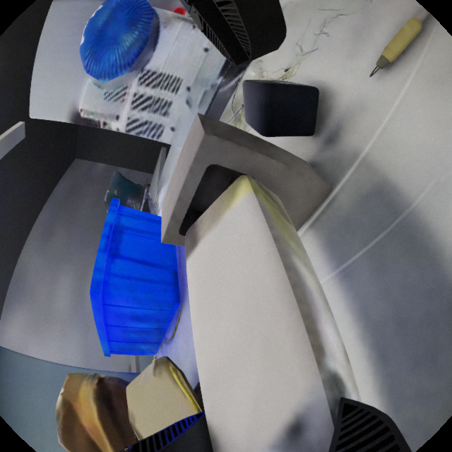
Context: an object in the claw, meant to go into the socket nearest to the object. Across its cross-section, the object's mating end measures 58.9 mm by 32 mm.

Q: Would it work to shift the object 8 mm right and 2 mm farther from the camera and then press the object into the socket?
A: No. That move goes the wrong way. Swing the object's rear end 2° right, pivoting on its leading end. Twist it 15° counterclockwise, as seen from its rear end. Shift the object 8 mm left and 2 mm farther from the camera. Then guide it straight in.
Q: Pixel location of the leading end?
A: (229,213)
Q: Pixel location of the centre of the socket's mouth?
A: (214,208)
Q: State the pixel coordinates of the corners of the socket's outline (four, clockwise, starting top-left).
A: (209,162), (258,178), (218,241), (176,234)
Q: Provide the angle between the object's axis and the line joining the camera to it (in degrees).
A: 46°
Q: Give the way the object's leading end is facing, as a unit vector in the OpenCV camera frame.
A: [-0.17, -0.74, 0.65]
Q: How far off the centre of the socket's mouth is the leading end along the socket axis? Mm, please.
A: 10 mm
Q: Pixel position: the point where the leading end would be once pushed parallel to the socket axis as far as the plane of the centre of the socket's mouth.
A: (225,202)
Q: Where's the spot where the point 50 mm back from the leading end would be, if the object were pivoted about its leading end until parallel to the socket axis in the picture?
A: (252,285)
